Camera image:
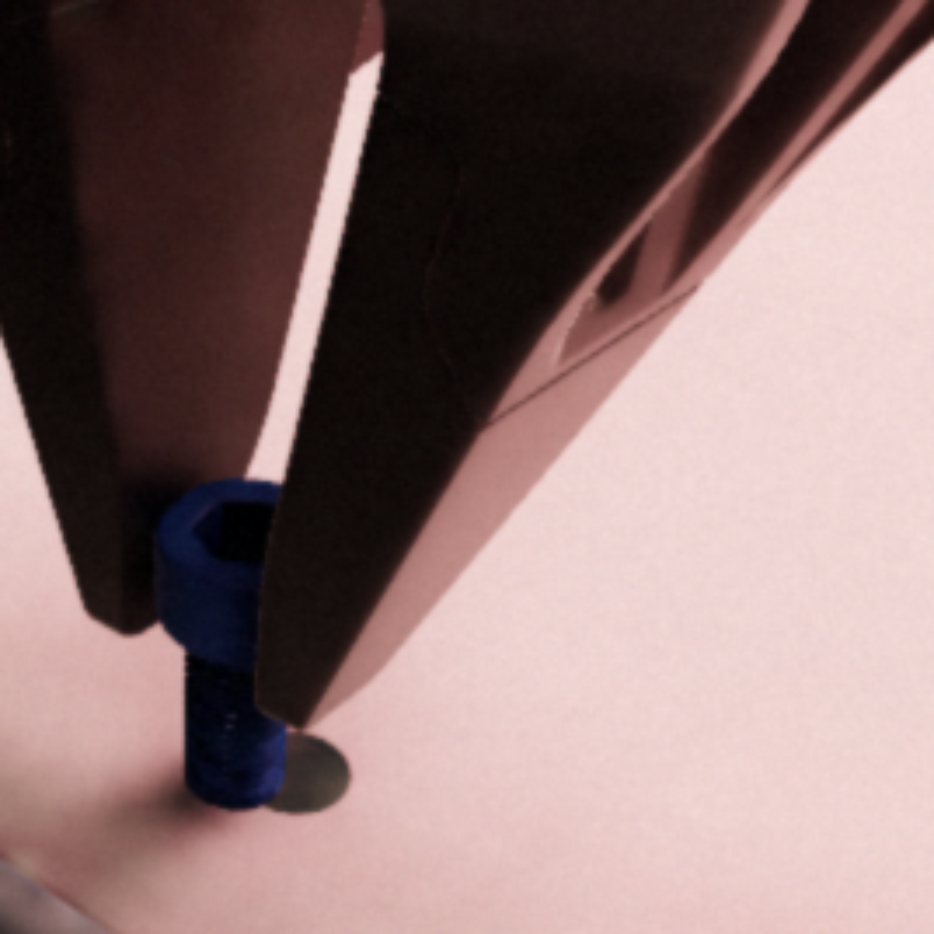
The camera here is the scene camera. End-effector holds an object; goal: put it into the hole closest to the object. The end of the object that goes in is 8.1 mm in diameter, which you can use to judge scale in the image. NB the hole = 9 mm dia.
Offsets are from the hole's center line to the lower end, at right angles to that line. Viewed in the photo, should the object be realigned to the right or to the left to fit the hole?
Right
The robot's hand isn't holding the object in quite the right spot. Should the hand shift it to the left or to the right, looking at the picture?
It should shift it to the right.
